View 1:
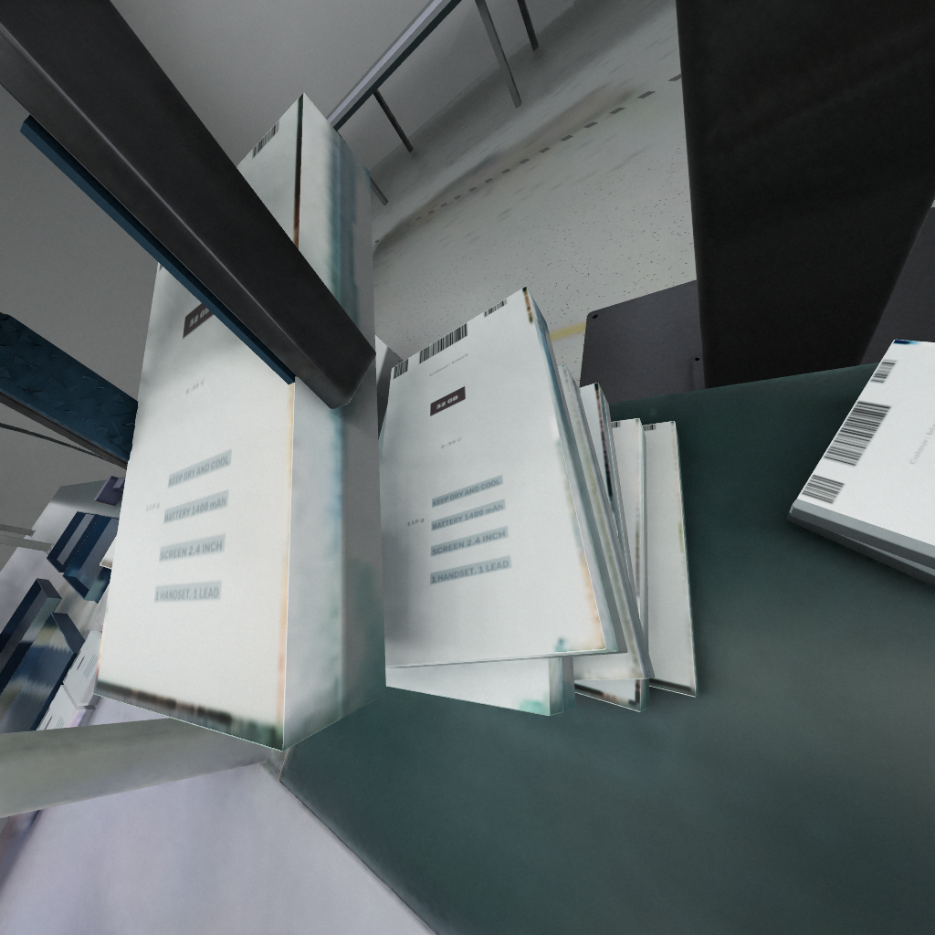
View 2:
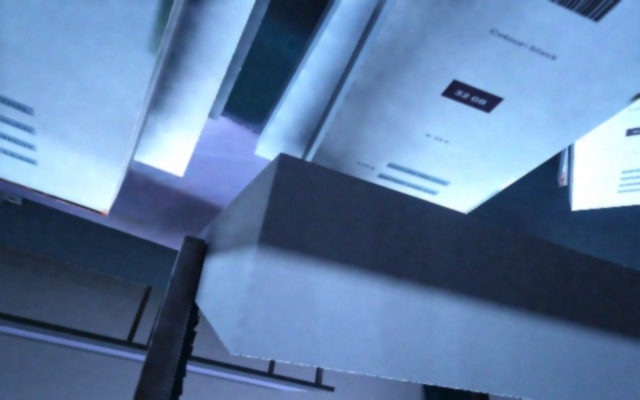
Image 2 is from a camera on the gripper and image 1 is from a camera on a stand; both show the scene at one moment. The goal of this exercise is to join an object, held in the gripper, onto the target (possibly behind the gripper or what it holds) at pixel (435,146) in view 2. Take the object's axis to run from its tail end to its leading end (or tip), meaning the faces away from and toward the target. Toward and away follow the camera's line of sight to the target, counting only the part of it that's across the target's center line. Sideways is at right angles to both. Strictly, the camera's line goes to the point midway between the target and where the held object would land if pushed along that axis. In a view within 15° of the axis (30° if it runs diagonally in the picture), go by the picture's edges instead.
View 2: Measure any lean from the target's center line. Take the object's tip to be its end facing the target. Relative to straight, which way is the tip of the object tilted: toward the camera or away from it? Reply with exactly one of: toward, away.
toward
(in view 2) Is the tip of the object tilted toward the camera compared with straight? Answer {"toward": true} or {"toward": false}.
{"toward": true}
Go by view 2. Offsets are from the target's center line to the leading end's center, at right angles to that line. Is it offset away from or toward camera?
Toward
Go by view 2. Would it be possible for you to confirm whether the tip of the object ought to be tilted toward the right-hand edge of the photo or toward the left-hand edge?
It ought to be tilted toward the left-hand edge.
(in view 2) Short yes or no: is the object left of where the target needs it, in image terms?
Yes
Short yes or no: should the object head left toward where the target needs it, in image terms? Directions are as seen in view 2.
No
